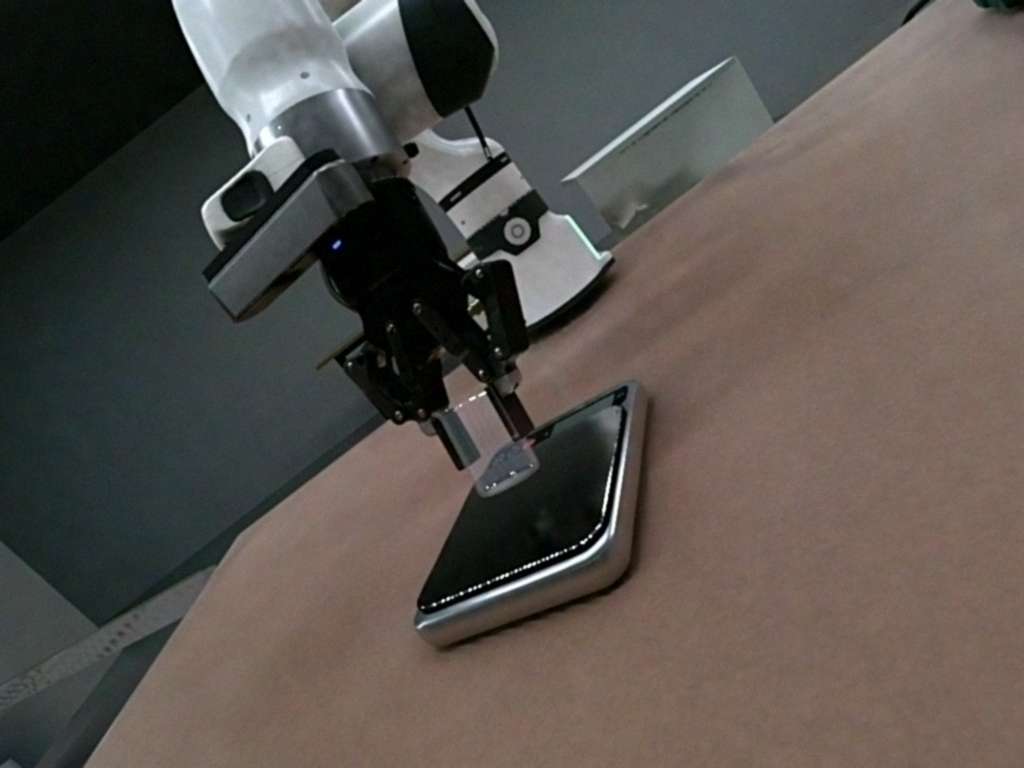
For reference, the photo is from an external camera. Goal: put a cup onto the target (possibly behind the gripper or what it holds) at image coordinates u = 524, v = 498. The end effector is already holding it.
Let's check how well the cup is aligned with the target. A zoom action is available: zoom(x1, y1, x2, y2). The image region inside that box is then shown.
zoom(310, 340, 700, 730)
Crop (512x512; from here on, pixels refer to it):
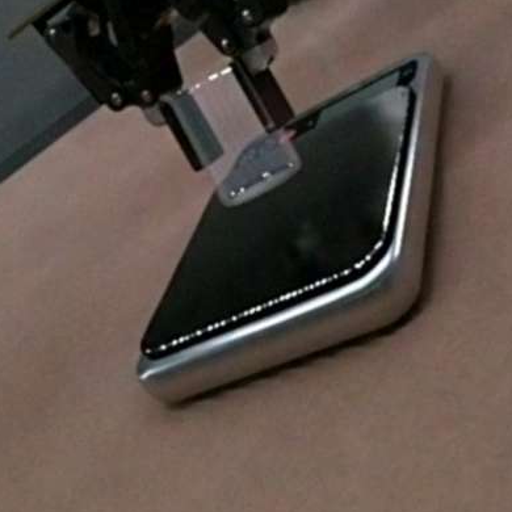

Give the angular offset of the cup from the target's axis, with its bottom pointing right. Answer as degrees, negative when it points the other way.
-12

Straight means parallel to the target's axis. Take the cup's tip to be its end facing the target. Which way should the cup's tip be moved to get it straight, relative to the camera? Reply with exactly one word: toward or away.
away

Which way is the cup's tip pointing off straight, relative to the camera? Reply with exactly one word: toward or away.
toward

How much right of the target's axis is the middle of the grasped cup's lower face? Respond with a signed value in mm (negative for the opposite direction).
-0.5

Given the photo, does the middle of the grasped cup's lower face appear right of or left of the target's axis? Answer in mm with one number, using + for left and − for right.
0.5
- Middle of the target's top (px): [282, 208]
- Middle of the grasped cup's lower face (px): [264, 187]
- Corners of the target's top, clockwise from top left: [219, 175], [415, 74], [382, 260], [127, 363]
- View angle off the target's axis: 67°
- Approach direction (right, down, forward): [0.59, 0.77, 0.25]
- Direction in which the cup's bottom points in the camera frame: [0.46, 0.89, -0.02]
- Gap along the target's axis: 14.0 mm
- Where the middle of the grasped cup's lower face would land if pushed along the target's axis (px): [281, 208]
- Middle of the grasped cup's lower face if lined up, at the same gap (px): [265, 187]
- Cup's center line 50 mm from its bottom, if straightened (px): [201, 111]
